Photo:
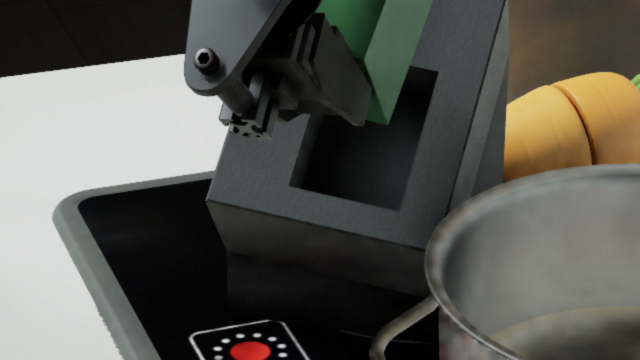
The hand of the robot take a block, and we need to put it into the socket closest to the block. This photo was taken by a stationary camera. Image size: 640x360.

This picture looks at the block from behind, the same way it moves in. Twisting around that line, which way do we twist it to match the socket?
Counterclockwise.

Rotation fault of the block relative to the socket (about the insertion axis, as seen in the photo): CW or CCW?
CW

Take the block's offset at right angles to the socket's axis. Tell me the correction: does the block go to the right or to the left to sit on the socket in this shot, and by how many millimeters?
To the left, 3.7 millimeters

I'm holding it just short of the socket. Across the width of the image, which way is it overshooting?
To the right.

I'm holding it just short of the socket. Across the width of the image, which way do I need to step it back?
To the left.

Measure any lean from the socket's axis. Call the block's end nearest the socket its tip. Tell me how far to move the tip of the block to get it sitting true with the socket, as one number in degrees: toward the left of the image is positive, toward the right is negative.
5°

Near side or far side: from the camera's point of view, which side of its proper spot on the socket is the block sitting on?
Far side

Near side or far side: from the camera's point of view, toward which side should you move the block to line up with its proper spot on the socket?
Near side

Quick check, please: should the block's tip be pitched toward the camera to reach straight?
No

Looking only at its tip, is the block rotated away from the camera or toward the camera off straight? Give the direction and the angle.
Toward the camera, 2°

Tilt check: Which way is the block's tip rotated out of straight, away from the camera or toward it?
The tip is rotated 2° toward the camera.

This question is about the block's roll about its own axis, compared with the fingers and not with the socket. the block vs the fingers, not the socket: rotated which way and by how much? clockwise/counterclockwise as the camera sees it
clockwise, 7°
